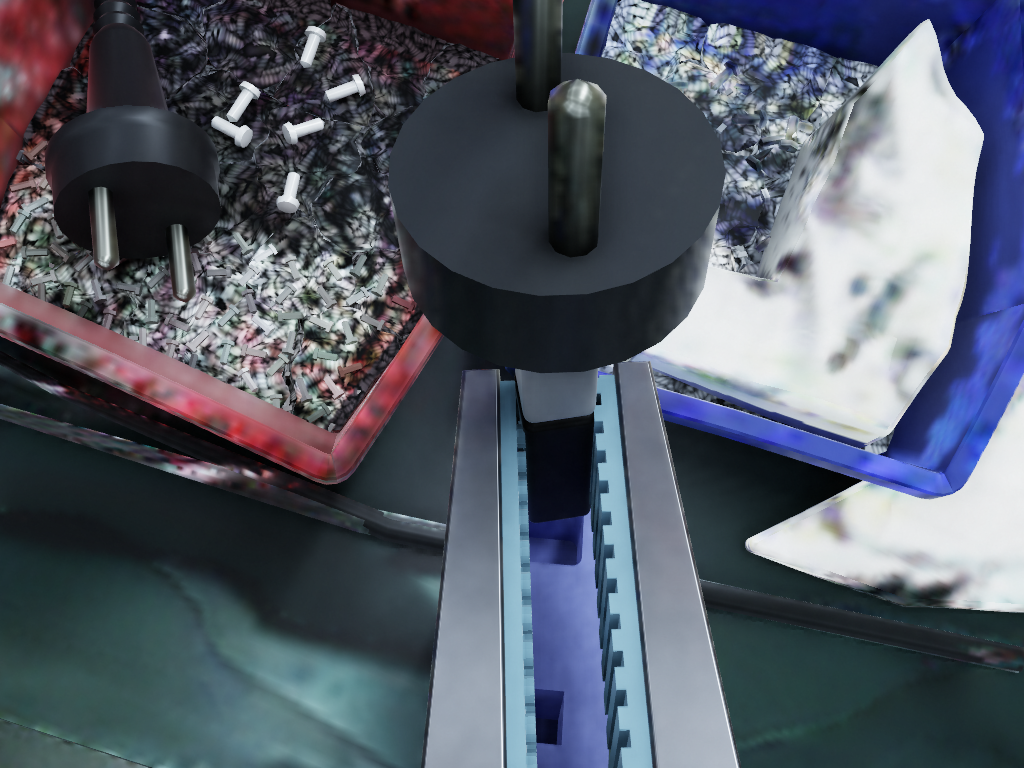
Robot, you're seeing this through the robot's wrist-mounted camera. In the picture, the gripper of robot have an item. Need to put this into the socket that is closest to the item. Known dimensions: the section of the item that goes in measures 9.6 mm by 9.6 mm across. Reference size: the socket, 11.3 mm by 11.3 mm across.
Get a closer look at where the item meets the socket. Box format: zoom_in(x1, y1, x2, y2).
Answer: zoom_in(350, 300, 710, 660)
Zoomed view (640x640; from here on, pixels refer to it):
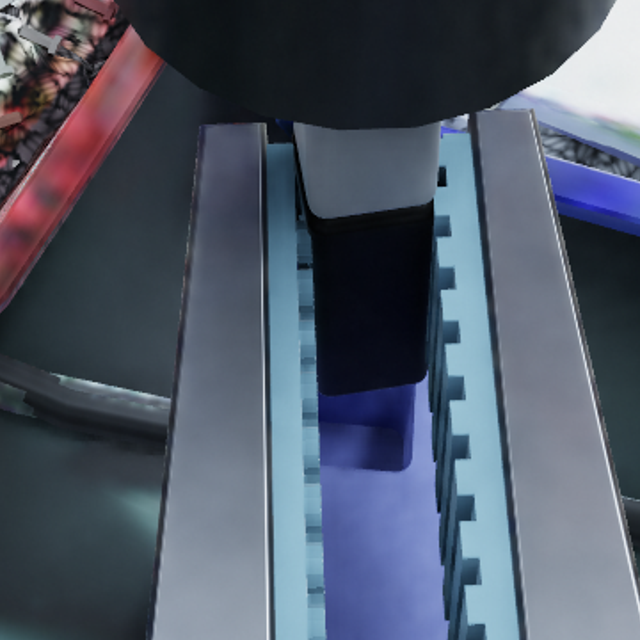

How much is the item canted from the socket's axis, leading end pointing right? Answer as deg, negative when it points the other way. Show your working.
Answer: Leading end at (363, 344)
30 mm back along its center line: (364, 148)
If it were straight, that would be at (394, 127)
The difference has a component of 27.0 px left
At about 14.1 px/mm, that's 27.0 / 14.1 = 1.9 mm
Its back end leans asin(1.9 / 30) = 4° that way, so its leading end points right
Final answer: 4

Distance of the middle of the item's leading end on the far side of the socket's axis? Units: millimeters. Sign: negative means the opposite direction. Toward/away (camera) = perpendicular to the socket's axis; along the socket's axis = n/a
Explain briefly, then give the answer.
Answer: Leading end at (363, 344), socket at (353, 413)
Gap along the axis ≈ 17.4 mm
Pushed straight in, it lands at (349, 441)
Its miss has a component of 28.9 px closer to the camera
Scale that way ≈ 9.61 px/mm
Offset = 28.9 / 9.61 = 3.0 mm
Final answer: -3.0

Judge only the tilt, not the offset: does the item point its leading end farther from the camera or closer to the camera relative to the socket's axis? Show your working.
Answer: If it were straight, the item would be seen about 31° from end-on
It's seen about 27° from end-on
Its back end leans 31 - 27 = 4° closer to the camera, so its leading end points farther from the camera
Final answer: Farther

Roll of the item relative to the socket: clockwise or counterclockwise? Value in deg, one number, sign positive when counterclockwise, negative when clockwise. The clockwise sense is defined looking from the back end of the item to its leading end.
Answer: 13

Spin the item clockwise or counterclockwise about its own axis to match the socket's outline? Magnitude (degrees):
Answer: 13° clockwise

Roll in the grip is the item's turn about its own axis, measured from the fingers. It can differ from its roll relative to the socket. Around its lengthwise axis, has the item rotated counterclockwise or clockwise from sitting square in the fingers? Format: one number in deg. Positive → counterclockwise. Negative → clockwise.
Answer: 7

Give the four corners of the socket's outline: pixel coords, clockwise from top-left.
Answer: (297, 355), (416, 366), (411, 473), (287, 462)

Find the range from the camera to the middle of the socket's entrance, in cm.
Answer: 17.3 cm

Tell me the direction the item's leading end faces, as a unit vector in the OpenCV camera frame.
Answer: [0.03, 0.55, 0.83]

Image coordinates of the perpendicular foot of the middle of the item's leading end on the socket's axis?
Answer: (367, 314)
